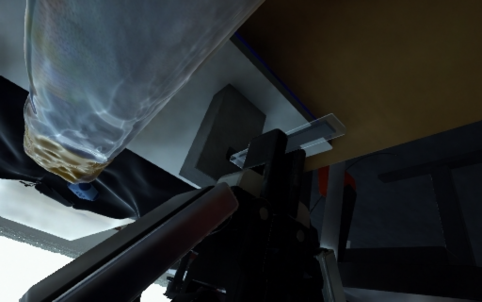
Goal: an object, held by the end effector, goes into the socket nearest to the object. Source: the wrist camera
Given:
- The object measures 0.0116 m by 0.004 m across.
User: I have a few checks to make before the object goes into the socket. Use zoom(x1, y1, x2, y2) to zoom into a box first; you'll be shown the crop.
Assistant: zoom(170, 130, 270, 230)
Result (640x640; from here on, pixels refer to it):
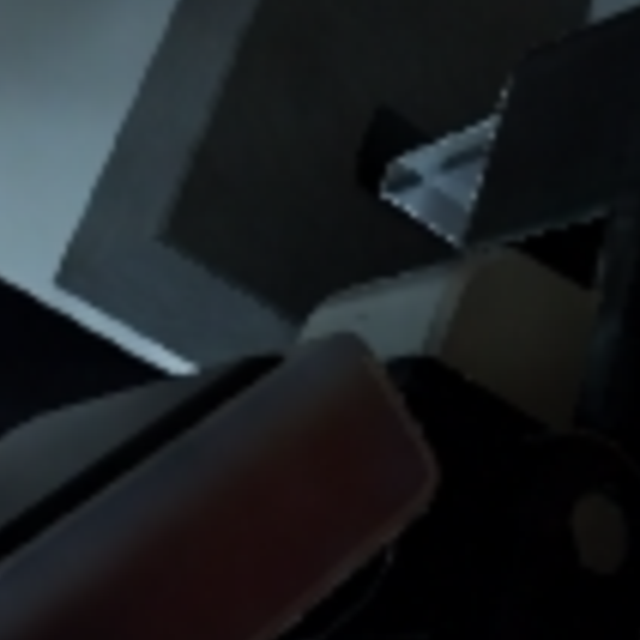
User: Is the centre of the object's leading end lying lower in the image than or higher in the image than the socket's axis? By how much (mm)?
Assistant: 1.9 mm lower
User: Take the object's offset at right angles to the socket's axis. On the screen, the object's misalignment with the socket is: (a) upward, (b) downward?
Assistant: (b) downward
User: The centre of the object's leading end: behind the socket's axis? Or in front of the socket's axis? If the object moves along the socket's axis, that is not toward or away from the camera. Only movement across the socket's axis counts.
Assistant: in front
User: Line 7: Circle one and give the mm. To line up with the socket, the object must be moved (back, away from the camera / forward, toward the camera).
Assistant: Back, away from the camera, 2.4 mm
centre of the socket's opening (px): (429,184)
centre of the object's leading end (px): (425,207)
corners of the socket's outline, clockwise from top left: (377,98), (501,188), (479,268), (350,179)
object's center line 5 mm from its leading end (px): (458,194)
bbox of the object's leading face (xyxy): [375, 160, 472, 253]
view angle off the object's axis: 43 degrees
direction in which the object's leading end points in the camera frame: [-0.65, 0.27, 0.71]
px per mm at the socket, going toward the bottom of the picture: 10.1
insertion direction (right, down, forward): [-0.65, 0.28, 0.70]
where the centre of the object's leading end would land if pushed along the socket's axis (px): (419,209)
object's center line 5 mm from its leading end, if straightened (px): (458,194)
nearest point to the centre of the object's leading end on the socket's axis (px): (434,182)
